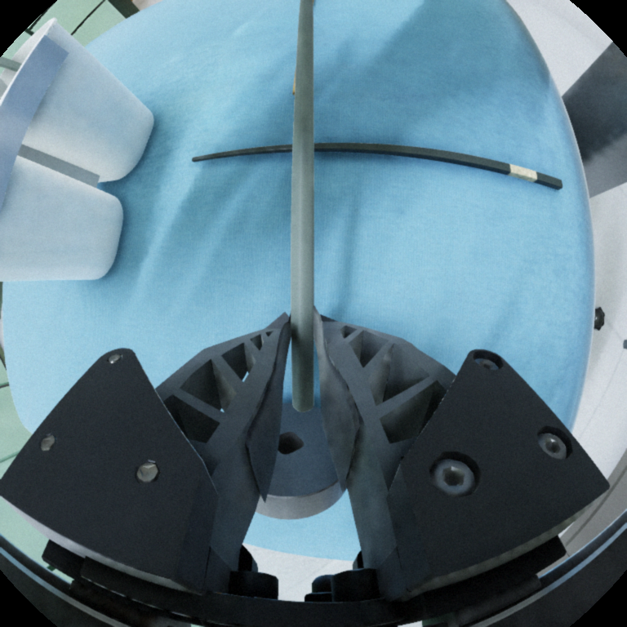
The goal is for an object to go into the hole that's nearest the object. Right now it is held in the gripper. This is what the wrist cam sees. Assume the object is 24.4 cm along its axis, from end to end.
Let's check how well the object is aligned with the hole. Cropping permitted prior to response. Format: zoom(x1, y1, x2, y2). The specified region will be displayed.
zoom(190, 360, 370, 540)
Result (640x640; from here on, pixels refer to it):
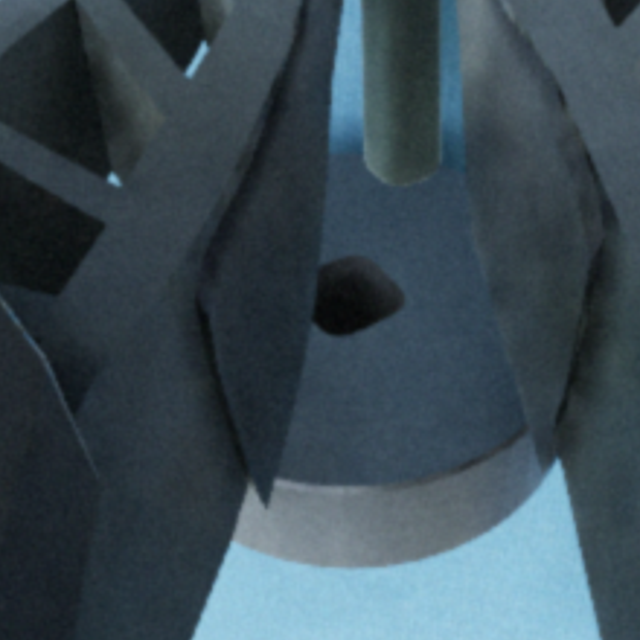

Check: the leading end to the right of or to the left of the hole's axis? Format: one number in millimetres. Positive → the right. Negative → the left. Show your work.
Leading end at [402, 172], hole at [347, 294]
Gap along the axis ≈ 22.4 mm
Pushed straight in, it lands at [402, 312]
Its miss has a component of 54.5 px to the right
Scale that way ≈ 8.33 px/mm
Offset = 54.5 / 8.33 = 6.5 mm
So: 6.5

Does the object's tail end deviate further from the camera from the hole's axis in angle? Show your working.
Leading end at [402, 172]
10 mm back along its center line: [401, 88]
If it were straight, that would be at [402, 97]
The difference has a component of 9.2 px further from the camera
At about 5.61 px/mm, that's 9.2 / 5.61 = 1.6 mm
Its tail end leans asin(1.6 / 10) = 9° that way, so its leading end points nearer to the camera
So: yes

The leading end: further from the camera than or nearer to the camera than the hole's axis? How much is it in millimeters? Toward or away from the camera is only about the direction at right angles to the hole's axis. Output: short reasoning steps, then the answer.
Leading end at [402, 172], hole at [347, 294]
Gap along the axis ≈ 22.4 mm
Pushed straight in, it lands at [402, 312]
Its miss has a component of 19.5 px nearer to the camera
Scale that way ≈ 5.89 px/mm
Offset = 19.5 / 5.89 = 3.3 mm
So: nearer, 3.3 mm

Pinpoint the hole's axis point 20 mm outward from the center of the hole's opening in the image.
[341, 171]

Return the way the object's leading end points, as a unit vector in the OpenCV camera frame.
[0.00, 0.98, 0.19]

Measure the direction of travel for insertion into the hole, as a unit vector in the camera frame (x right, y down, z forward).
[-0.02, 0.94, 0.34]
